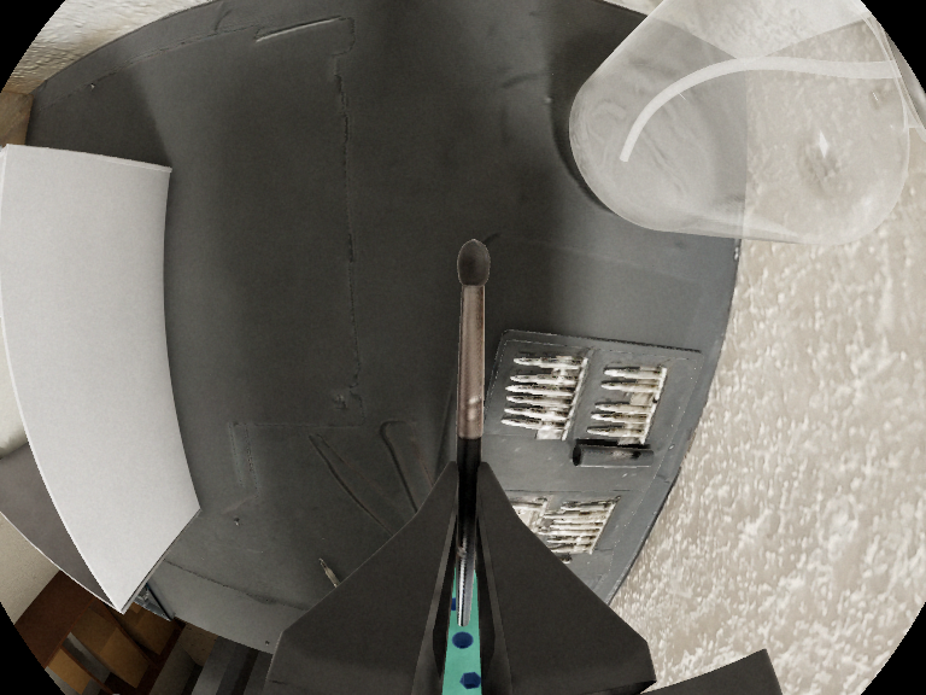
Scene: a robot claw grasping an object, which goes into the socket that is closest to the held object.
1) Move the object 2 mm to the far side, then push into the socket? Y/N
Yes. It's already straight, so go ahead.
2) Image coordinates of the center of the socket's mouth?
x=462, y=640
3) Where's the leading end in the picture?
x=462, y=624
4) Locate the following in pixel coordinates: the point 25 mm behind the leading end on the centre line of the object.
x=464, y=592
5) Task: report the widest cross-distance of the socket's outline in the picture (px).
20
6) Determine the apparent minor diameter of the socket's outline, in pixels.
16
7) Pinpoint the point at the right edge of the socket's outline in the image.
x=472, y=640
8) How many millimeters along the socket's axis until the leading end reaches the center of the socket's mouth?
20 mm
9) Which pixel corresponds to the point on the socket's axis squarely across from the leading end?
x=463, y=619
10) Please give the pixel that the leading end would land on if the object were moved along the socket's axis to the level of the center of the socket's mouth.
x=462, y=644
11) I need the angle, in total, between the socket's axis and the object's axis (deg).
1
